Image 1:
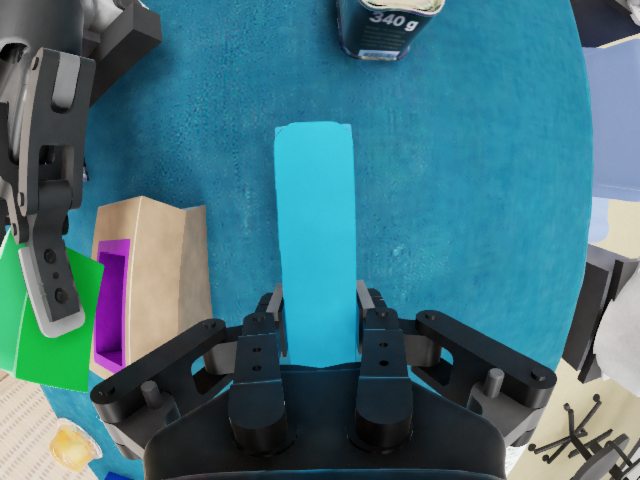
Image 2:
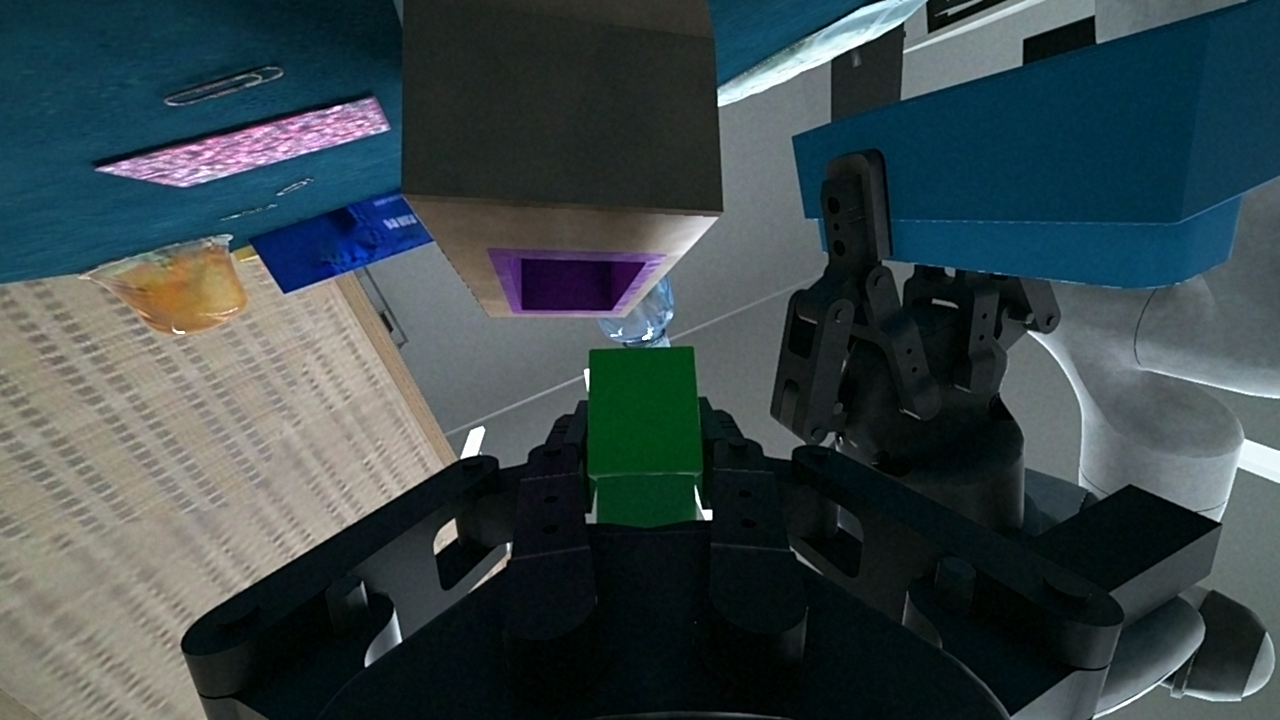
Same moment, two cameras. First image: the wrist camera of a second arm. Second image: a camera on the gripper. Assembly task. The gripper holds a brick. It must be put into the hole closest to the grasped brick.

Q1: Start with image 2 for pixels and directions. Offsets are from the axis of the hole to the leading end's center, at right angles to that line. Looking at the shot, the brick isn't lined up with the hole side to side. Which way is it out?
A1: Right
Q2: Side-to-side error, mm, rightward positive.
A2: 23.1 mm
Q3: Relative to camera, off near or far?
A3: Far
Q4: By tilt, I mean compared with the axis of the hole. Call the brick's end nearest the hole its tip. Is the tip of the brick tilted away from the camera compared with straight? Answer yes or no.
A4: yes
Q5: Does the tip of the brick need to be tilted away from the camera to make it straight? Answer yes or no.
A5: no
